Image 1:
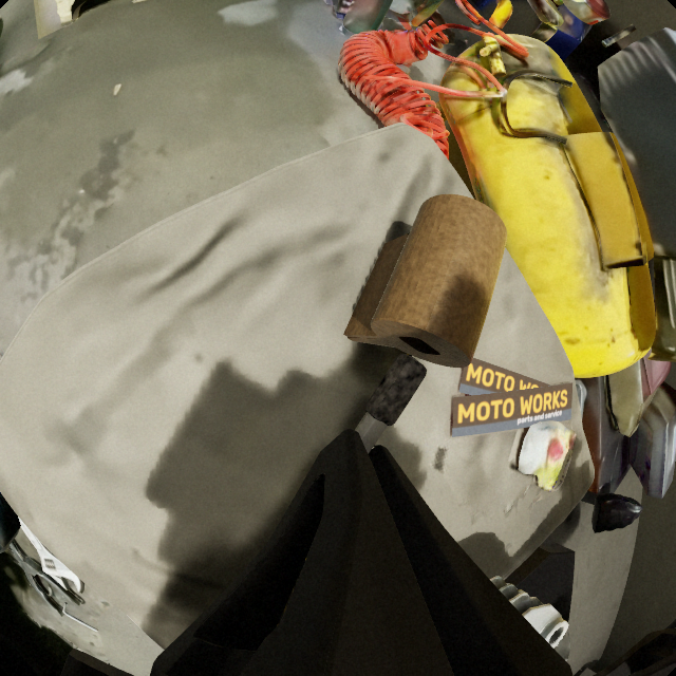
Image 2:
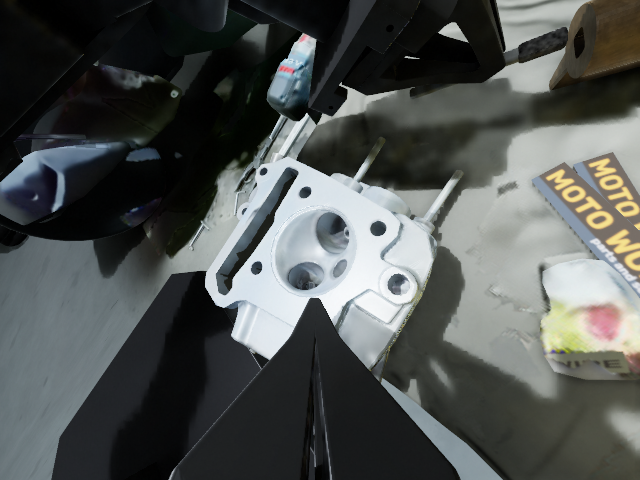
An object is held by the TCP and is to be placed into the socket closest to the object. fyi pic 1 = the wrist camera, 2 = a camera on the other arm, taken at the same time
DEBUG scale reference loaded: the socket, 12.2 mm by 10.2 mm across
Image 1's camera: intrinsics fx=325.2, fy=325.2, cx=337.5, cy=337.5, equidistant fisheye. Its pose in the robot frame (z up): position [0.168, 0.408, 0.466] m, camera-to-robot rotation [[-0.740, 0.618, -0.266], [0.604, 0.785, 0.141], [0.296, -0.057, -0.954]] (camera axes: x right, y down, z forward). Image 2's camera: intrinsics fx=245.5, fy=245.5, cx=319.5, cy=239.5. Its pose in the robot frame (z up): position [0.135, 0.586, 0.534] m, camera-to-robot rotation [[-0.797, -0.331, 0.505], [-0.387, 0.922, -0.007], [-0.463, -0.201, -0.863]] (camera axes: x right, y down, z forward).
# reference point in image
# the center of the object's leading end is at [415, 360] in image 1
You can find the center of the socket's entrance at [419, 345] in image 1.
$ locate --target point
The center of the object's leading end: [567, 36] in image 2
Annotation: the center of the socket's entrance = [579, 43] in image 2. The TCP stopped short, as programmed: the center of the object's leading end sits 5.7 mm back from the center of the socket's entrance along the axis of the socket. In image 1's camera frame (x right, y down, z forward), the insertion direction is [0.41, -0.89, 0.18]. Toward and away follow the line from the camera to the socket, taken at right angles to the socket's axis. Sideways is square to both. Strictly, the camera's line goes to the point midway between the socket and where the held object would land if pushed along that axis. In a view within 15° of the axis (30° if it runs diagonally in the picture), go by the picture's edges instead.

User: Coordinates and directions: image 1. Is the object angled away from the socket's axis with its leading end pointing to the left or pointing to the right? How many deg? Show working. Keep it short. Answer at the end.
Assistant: Leading end at [415, 360]
20 mm back along its center line: [376, 419]
If it were straight, that would be at [387, 425]
The difference has a component of 12.2 px to the left
At about 3.56 px/mm, that's 12.2 / 3.56 = 3.4 mm
Its rear end leans asin(3.4 / 20) = 10° that way, so its leading end points to the right
Answer: 10 degrees right

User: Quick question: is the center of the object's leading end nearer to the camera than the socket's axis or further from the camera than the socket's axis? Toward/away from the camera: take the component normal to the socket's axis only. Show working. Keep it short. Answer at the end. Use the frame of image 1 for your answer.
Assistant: Image 1: leading end at [415, 360], socket at [419, 345]
Image 2: leading end at [567, 36], socket at [579, 43]
Let g be the gap along the axis, d the offset away from image 1's camera, and s the offset to the right in image 1
s ≈ 0.4 mm
In image 1 it looks 4.2 mm out along the axis: 0.97 g + 0.26 d = 4.2
In image 2 it looks -4.8 mm across the axis (down is positive): 0.93 d + 0.36 s = -4.8
Solving: g = 5.8 mm, d = -5.3 mm
Answer: nearer

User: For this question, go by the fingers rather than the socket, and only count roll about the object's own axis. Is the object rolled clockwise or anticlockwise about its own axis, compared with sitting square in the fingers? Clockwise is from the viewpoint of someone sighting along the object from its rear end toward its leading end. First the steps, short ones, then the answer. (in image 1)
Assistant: Across its leading end, its midline runs from [405, 352] to [424, 366]
Square in the fingers, that would run from [404, 352] to [426, 367]
So it's rolled about 14° clockwise
Answer: clockwise

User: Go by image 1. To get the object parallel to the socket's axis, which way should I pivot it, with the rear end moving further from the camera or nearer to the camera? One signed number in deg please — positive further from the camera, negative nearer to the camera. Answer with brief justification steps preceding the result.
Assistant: If it were straight, the object would be seen about 78° from end-on
It's seen about 83° from end-on
Its rear end leans 83 - 78 = 5° further from the camera, so its leading end points nearer to the camera
Answer: -5
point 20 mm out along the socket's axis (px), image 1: [394, 407]
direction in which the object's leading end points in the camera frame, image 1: [0.55, -0.84, 0.05]
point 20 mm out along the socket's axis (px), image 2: [530, 59]
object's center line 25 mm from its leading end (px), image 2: [506, 59]
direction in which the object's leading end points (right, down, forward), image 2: [0.79, -0.02, -0.61]
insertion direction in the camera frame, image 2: [0.89, -0.09, -0.45]
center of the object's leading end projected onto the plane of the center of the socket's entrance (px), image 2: [582, 31]
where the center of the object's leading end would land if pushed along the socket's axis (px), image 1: [422, 341]
